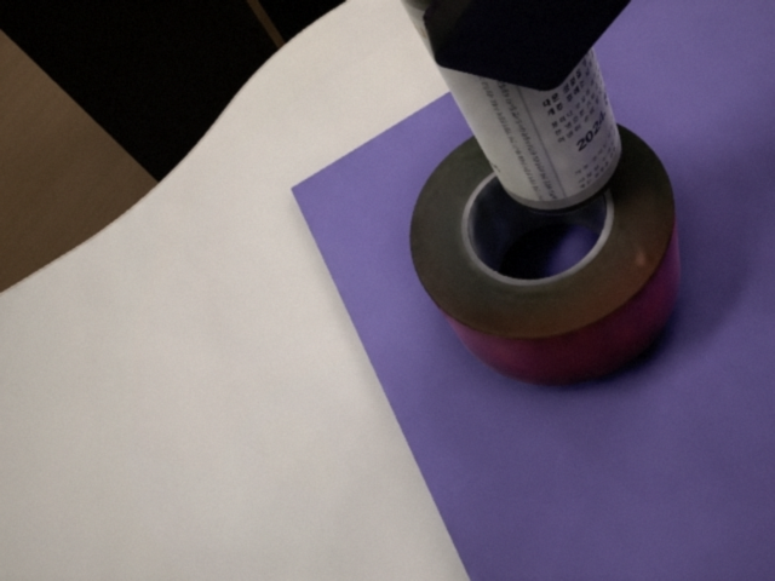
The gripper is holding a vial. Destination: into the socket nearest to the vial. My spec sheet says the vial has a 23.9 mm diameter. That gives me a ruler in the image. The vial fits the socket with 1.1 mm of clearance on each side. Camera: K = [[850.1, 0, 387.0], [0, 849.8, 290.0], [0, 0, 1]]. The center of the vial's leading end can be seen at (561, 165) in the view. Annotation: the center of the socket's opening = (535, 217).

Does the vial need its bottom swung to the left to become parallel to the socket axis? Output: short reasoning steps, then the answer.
Bottom at (561, 165)
20 mm back along its center line: (536, 105)
If it were straight, that would be at (541, 101)
The difference has a component of 6.1 px to the left
At about 5.82 px/mm, that's 6.1 / 5.82 = 1.0 mm
Its rear end leans asin(1.0 / 20) = 3° that way, so its bottom points to the right
So: Yes
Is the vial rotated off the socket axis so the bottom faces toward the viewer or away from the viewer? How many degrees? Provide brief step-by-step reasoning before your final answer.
If it were straight, the vial would be seen about 36° from end-on
It's seen about 34° from end-on
Its rear end leans 36 - 34 = 2° toward the viewer, so its bottom points away from the viewer
So: 2° away
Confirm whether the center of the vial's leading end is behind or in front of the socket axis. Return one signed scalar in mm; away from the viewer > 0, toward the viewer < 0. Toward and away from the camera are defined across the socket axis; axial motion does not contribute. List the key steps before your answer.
Bottom at (561, 165), socket at (535, 217)
Gap along the axis ≈ 1.8 mm
Pushed straight in, it lands at (563, 170)
Its miss has a component of 34.9 px away from the viewer
Scale that way ≈ 4.19 px/mm
Offset = 34.9 / 4.19 = 8.3 mm
So: 8.3
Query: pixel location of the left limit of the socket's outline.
(470, 240)
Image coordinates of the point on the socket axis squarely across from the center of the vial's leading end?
(533, 212)
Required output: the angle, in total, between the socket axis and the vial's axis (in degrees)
4
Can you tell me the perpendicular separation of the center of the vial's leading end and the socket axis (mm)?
11.6
